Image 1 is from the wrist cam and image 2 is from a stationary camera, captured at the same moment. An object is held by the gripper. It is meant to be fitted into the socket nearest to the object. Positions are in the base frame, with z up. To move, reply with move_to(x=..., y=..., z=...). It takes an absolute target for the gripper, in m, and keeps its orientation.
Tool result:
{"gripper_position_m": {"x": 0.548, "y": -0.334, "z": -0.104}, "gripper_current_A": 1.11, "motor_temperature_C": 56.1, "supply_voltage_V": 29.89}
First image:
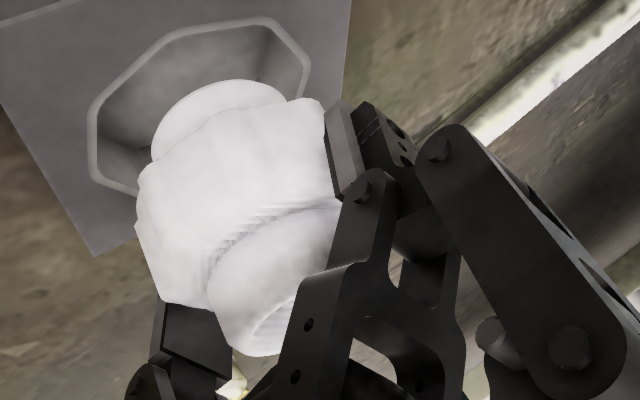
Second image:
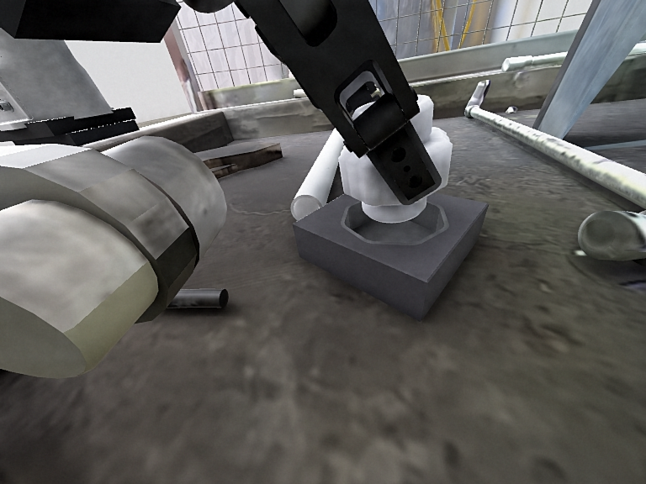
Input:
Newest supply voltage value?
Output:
29.89 V
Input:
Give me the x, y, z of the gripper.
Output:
{"x": 0.548, "y": -0.334, "z": -0.104}
